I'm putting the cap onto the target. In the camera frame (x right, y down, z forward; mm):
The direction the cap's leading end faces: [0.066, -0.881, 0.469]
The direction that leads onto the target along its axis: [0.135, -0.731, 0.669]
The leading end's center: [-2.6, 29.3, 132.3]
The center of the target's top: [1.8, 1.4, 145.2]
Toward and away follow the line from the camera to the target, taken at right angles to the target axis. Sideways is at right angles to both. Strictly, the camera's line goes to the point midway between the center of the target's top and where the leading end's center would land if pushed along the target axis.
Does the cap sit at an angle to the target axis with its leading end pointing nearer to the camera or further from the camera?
nearer
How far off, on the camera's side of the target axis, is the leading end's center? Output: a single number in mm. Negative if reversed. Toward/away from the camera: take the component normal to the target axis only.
-9.4
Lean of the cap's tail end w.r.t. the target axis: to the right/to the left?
right
